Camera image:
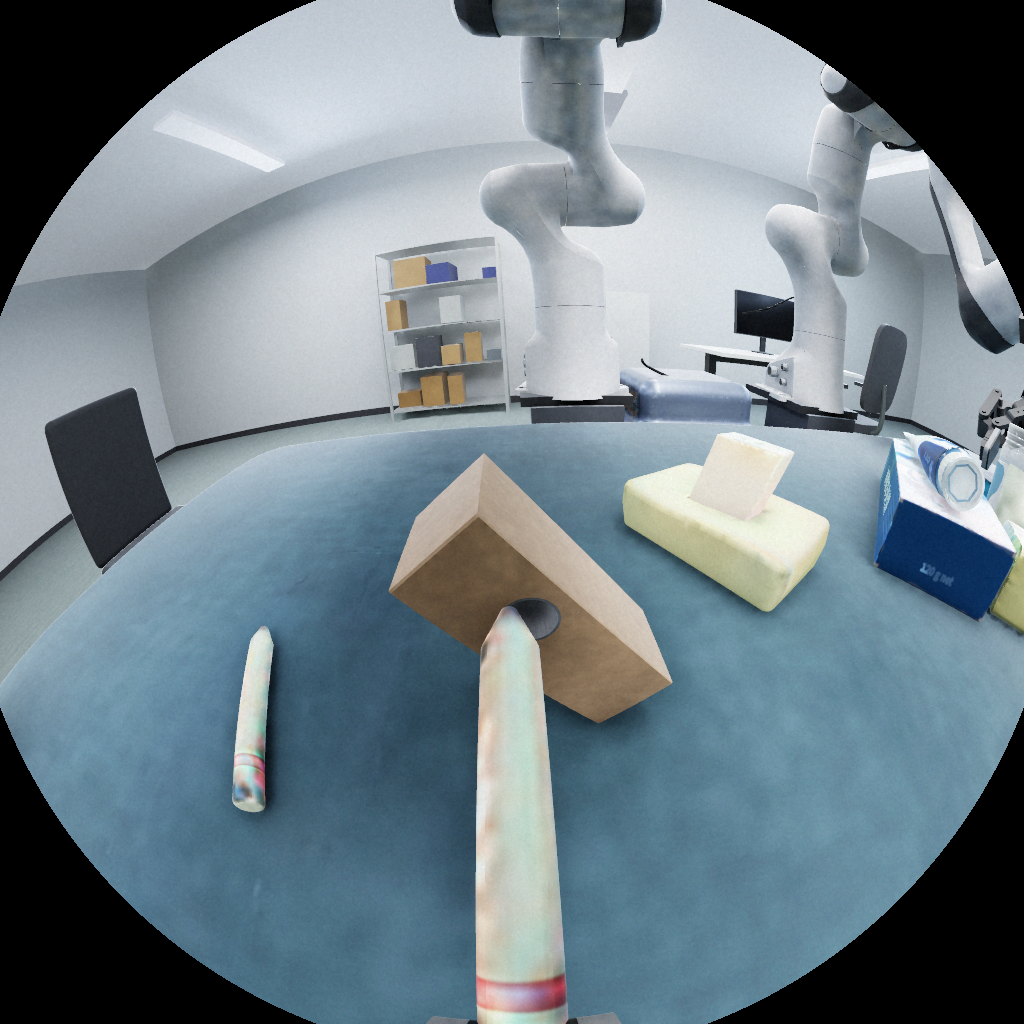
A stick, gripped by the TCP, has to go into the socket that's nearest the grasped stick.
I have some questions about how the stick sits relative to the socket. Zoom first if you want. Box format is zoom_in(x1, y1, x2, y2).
zoom_in(360, 520, 680, 840)
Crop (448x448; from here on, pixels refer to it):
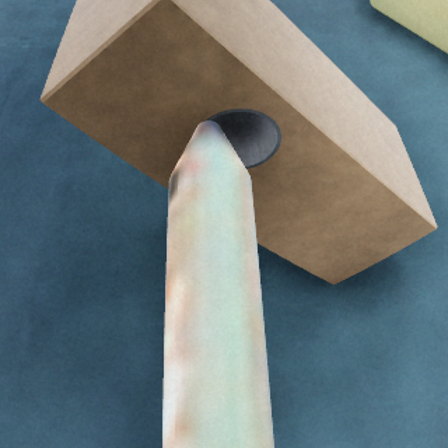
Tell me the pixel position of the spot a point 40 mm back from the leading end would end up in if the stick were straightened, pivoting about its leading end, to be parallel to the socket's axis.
(217, 364)
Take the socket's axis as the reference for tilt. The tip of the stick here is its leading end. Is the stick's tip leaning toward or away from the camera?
It's leaning toward the camera.
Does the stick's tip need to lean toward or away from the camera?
It needs to lean away from the camera.
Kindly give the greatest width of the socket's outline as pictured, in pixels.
80 px
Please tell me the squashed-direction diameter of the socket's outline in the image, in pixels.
56 px
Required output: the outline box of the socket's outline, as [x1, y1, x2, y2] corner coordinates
[198, 111, 277, 167]
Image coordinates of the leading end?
(208, 127)
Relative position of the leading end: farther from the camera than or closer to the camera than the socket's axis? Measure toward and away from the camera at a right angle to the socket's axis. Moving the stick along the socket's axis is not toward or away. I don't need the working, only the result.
Closer
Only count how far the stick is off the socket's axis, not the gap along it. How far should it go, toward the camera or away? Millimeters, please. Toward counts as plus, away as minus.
-5.9 mm
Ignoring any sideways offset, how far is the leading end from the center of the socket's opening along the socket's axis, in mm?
2.2 mm
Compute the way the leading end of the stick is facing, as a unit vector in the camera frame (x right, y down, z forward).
[-0.03, -0.55, 0.84]
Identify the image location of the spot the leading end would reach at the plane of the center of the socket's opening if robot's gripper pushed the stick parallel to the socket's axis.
(208, 118)
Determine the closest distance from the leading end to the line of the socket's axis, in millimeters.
7.5 mm
